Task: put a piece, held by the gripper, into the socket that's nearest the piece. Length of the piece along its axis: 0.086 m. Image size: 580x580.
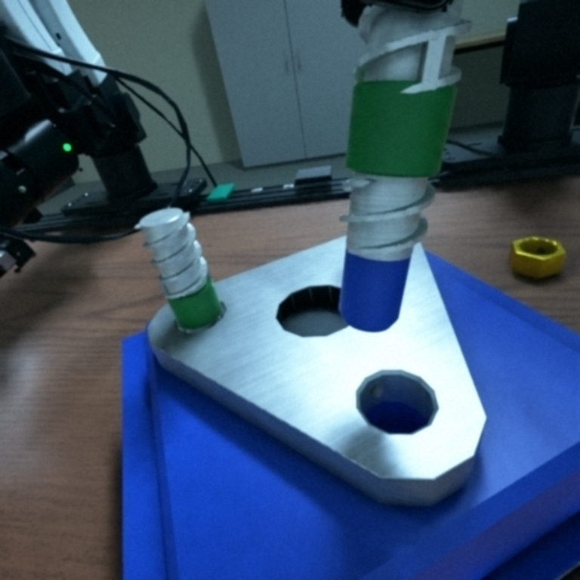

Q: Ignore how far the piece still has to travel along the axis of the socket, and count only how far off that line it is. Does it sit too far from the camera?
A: Yes.
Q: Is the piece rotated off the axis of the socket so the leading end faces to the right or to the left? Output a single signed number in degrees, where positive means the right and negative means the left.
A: -10
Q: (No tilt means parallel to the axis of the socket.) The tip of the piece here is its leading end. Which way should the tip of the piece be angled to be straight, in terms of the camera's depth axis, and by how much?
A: Away from the camera, 10°
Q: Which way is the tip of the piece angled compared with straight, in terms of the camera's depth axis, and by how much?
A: Toward the camera, 10°
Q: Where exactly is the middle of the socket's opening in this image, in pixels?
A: (395, 399)
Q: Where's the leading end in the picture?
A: (367, 320)
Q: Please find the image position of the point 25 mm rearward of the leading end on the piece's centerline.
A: (381, 230)
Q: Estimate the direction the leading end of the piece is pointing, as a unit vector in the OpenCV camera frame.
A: [-0.04, 0.89, 0.45]
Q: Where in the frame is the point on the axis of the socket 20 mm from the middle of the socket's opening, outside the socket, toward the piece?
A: (395, 350)
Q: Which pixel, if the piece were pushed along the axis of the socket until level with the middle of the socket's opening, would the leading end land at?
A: (370, 384)
